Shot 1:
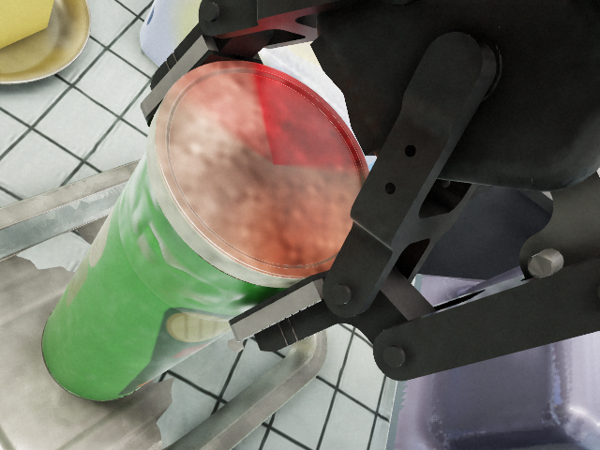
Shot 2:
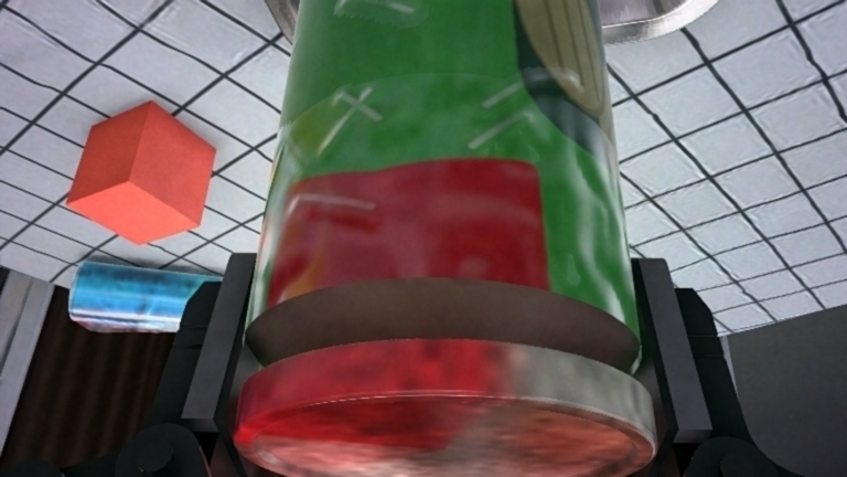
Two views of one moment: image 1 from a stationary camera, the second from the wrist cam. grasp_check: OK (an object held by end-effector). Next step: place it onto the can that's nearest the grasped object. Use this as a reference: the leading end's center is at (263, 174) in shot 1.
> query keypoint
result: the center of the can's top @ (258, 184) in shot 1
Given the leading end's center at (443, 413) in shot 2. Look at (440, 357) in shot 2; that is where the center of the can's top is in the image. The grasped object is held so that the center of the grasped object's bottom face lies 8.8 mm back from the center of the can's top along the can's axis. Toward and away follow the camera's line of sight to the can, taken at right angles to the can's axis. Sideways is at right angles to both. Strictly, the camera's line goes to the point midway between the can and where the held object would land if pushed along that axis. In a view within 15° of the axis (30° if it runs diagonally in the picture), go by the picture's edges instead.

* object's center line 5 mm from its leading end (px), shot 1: (271, 166)
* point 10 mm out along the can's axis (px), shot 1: (274, 168)
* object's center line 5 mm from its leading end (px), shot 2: (443, 442)
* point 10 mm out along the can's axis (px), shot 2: (439, 414)
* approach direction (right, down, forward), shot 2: [0.03, -0.87, 0.50]
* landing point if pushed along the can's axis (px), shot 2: (444, 364)
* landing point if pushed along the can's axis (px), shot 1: (250, 188)
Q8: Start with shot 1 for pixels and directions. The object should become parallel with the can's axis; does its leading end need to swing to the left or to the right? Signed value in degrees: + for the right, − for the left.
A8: 0
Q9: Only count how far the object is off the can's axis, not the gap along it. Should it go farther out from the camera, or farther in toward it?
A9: Farther out from the camera, 3 mm.
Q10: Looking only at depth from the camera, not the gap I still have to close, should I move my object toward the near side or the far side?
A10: Toward the far side.
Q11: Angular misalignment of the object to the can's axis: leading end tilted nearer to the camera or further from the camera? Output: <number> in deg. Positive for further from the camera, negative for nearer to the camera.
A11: 0
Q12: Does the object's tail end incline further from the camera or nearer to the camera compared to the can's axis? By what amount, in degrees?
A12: 0°
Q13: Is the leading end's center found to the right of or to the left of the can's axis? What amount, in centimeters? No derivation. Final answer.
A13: left, 0.1 cm
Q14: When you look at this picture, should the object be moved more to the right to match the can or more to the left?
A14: right
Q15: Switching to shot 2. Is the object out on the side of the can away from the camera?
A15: Yes
